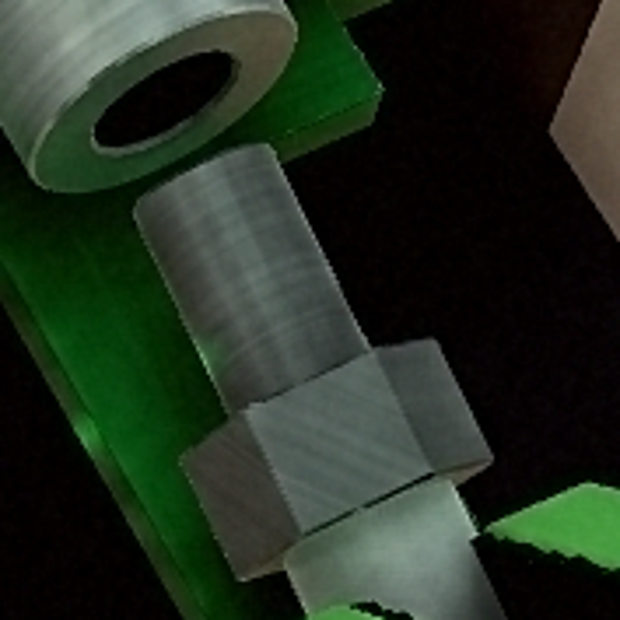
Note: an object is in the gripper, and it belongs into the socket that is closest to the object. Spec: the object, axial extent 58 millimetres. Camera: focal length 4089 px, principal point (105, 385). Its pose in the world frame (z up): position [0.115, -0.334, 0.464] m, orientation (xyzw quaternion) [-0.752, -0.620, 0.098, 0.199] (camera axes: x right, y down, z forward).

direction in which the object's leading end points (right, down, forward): [-0.42, -0.89, 0.15]
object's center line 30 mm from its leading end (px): (400, 592)
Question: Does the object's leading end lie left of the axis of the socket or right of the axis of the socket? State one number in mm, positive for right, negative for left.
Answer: -0.5
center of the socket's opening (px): (164, 102)
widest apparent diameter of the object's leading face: 154 px
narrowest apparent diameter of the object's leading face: 29 px
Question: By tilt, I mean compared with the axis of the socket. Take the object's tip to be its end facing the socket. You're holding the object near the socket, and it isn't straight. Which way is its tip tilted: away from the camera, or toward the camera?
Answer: toward
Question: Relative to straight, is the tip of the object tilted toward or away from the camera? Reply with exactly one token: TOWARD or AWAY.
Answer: TOWARD
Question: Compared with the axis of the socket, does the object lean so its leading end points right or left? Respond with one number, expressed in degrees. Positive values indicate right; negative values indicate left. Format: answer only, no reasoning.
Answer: 4.8
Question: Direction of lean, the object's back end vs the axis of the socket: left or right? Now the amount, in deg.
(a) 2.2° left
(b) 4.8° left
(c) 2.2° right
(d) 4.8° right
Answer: b
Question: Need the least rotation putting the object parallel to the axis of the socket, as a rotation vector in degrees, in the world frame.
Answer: [3, -9, 2]
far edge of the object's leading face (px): (207, 187)
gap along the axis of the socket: 5.6 mm
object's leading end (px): (199, 175)
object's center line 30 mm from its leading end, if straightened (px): (429, 564)
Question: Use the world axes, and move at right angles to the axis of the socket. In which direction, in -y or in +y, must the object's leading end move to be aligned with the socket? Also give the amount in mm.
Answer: +y, 0.4 mm
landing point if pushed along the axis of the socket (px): (158, 106)
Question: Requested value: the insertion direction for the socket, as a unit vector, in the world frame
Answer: [-0.96, -0.28, 0.02]
